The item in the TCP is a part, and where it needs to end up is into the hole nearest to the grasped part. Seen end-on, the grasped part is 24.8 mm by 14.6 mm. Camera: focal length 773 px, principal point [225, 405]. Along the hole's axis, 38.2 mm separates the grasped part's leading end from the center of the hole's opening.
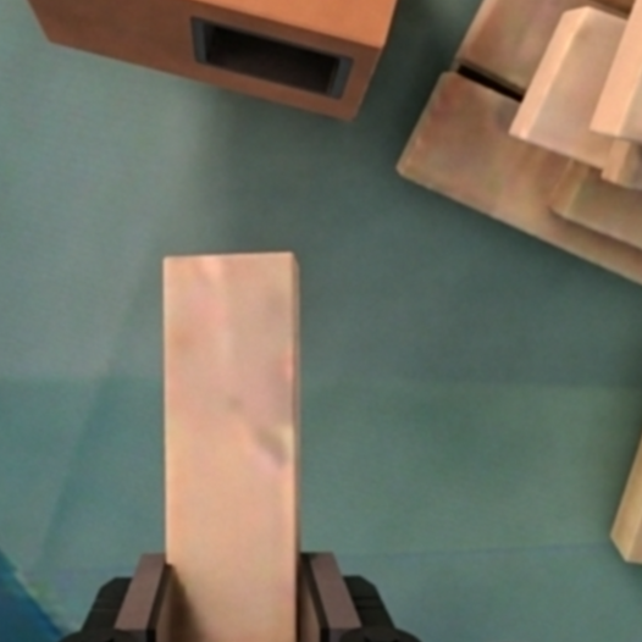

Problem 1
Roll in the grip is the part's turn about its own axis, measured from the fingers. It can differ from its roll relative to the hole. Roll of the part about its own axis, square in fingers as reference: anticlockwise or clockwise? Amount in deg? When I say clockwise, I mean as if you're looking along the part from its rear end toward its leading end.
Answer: anticlockwise, 8°

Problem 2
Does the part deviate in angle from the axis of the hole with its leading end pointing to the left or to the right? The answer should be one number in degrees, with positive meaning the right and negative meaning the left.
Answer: -16

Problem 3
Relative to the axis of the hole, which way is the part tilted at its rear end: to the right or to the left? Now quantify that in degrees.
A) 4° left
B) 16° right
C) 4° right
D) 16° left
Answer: B

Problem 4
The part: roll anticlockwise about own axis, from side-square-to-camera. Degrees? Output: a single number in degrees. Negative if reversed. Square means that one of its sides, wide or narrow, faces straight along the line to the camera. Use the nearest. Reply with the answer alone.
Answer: 8

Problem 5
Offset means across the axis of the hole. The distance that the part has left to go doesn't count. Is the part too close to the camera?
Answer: No.

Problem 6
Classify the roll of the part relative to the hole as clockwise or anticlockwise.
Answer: anticlockwise

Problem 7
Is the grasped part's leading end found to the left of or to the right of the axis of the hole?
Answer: right

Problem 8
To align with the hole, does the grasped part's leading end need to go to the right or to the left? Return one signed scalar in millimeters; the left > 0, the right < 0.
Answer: 3.2
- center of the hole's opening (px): [269, 60]
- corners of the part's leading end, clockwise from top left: [162, 256], [294, 251], [299, 264], [179, 268]
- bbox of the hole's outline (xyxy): [202, 22, 341, 94]
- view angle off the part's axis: 80°
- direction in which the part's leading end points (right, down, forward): [-0.01, -1.00, -0.02]
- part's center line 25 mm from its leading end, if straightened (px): [199, 383]
